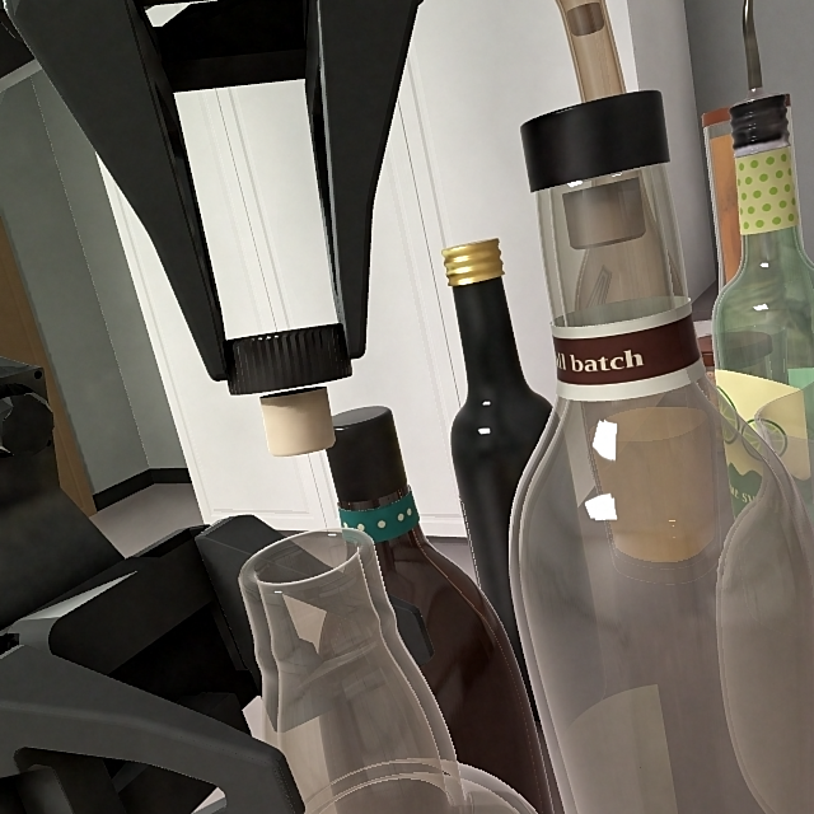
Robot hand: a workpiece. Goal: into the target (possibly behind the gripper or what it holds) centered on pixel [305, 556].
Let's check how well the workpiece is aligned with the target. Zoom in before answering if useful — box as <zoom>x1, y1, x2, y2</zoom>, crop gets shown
<zoom>90, 300, 480, 690</zoom>
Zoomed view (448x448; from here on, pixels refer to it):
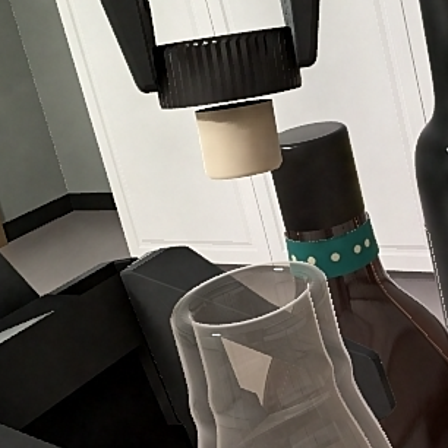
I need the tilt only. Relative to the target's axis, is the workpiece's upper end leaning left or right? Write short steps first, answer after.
Leading end at [244, 171]
20 mm back along its center line: [228, 73]
If it were straight, that would be at [220, 75]
The difference has a component of 8.4 px right
At about 5.16 px/mm, that's 8.4 / 5.16 = 1.6 mm
Its upper end leans asin(1.6 / 20) = 5° that way, so its leading end points left
=> right
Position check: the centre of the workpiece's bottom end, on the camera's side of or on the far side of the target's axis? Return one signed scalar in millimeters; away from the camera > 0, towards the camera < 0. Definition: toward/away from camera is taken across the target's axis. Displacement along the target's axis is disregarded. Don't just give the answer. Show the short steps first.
Leading end at [244, 171], target at [248, 294]
Gap along the axis ≈ 19.9 mm
Pushed straight in, it lands at [268, 262]
Its miss has a component of 25.0 px away from the camera
Scale that way ≈ 1.84 px/mm
Offset = 25.0 / 1.84 = 13.6 mm
=> 13.6
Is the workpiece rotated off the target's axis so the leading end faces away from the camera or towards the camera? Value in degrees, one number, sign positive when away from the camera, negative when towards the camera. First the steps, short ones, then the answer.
Leading end at [244, 171]
20 mm back along its center line: [228, 73]
If it were straight, that would be at [220, 75]
The difference has a component of 1.4 px away from the camera
At about 0.68 px/mm, that's 1.4 / 0.68 = 2.1 mm
Its upper end leans asin(2.1 / 20) = 6° that way, so its leading end points towards the camera
=> -6
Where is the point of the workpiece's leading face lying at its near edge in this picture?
[247, 177]
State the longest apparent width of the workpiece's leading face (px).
77 px
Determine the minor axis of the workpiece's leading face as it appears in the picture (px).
11 px
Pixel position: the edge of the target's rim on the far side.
[243, 273]
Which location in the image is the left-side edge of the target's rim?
[187, 311]
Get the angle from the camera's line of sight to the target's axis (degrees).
68 degrees
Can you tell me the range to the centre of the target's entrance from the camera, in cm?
16.6 cm
